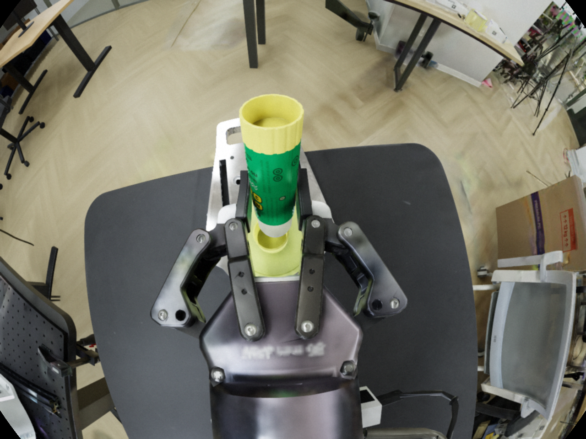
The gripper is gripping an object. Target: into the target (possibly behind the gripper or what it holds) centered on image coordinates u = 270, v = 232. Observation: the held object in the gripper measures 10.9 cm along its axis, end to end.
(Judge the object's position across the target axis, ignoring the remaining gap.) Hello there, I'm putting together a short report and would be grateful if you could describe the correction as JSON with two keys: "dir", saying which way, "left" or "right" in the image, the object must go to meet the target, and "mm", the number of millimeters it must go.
{"dir": "left", "mm": 3.7}
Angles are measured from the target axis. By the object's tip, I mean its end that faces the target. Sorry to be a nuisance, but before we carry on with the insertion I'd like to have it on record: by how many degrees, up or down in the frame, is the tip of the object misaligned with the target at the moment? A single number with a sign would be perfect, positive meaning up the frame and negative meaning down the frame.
-17°
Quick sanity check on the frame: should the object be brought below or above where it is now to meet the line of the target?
Below
